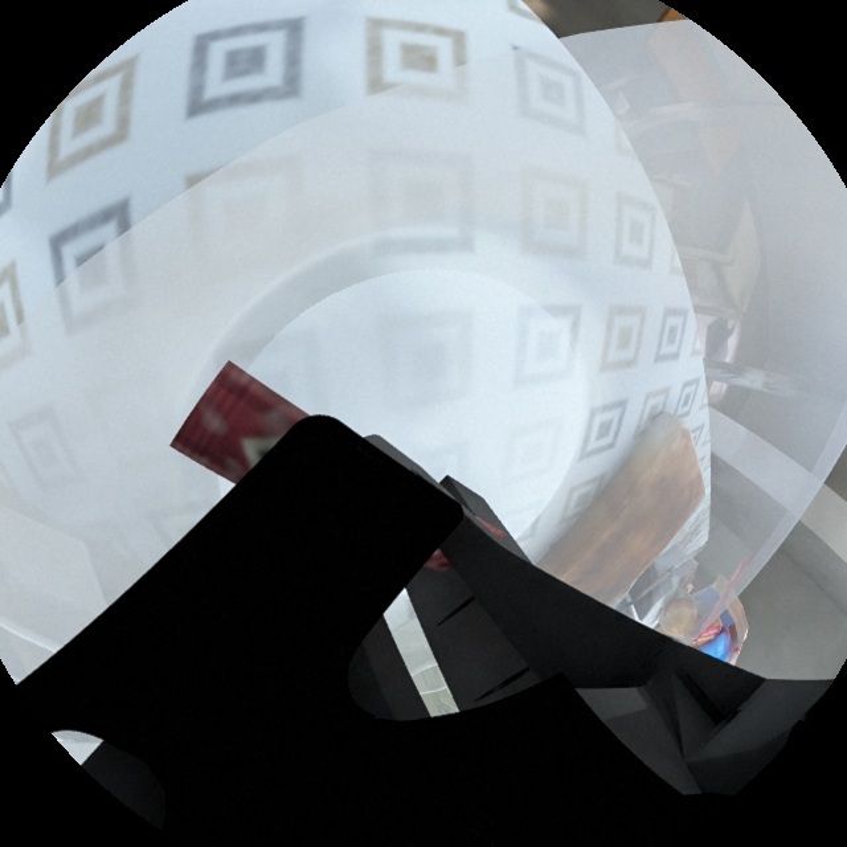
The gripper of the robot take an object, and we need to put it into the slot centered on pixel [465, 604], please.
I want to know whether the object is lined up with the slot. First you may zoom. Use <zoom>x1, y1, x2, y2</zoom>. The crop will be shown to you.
<zoom>200, 300, 610, 710</zoom>
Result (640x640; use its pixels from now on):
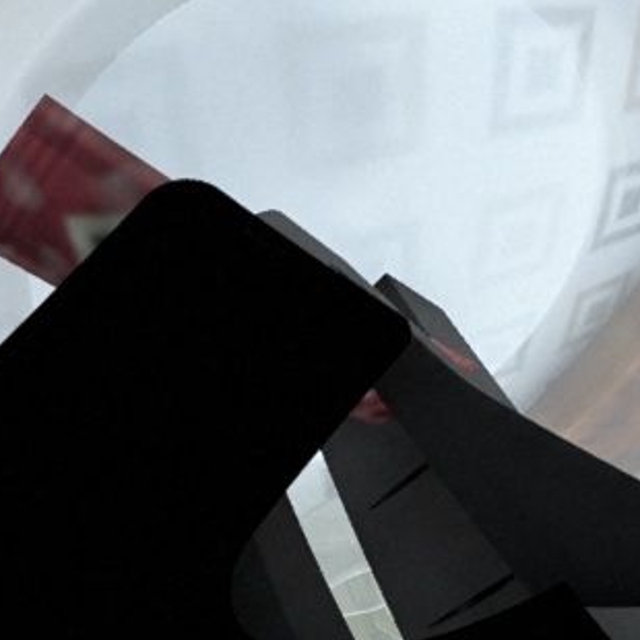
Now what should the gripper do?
Shift the object 16 mm toward the bottom of the picture. Then guide it straight in.
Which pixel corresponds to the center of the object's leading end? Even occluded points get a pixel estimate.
(426, 397)
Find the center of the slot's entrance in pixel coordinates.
(413, 475)
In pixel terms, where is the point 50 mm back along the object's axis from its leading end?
(228, 306)
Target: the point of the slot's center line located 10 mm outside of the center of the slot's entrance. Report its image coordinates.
(384, 469)
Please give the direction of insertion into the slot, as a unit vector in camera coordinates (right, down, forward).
[0.66, 0.50, 0.57]
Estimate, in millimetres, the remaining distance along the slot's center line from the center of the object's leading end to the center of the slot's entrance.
5 mm
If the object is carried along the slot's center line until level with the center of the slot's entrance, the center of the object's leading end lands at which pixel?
(438, 402)
